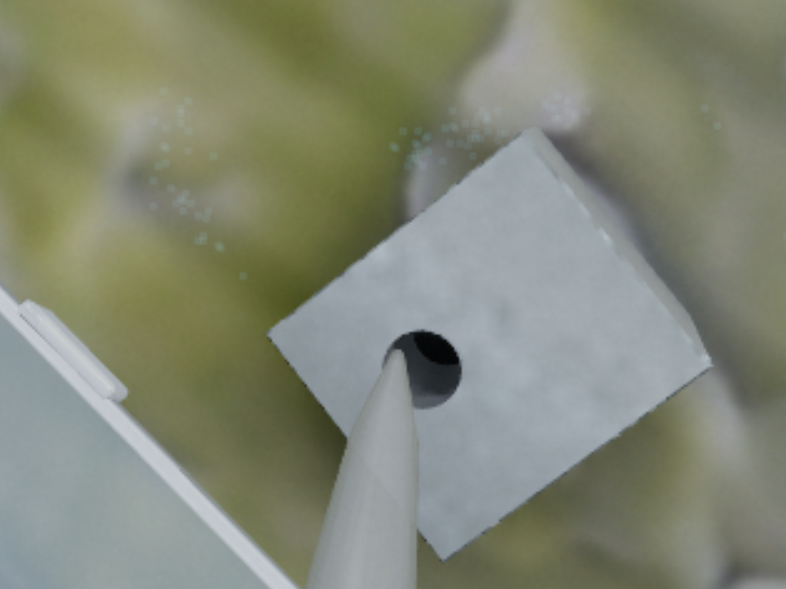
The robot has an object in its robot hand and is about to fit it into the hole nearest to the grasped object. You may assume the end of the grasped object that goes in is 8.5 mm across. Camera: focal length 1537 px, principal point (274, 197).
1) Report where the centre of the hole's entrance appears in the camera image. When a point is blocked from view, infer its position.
(421, 369)
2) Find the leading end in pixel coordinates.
(397, 356)
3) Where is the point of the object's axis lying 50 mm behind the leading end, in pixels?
(377, 484)
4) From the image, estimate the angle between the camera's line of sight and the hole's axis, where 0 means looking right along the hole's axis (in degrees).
12°
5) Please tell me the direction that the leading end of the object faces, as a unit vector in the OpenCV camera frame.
[0.12, -0.19, 0.97]
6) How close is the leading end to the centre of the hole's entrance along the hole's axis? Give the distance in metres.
Unclear from nearly end-on: roughly 0.0010 to 0.0250 m. A look from the side would help.
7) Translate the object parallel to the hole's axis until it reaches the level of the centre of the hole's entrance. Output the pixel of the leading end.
(402, 350)
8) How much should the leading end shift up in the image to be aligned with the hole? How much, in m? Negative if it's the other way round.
-0.0028
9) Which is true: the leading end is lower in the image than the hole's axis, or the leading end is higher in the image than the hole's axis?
higher
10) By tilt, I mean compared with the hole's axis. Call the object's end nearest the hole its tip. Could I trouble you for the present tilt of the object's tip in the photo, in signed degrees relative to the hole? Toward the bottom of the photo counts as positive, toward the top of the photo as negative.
-7°
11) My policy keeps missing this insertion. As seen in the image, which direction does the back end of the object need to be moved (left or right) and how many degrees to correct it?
Left, 5 degrees
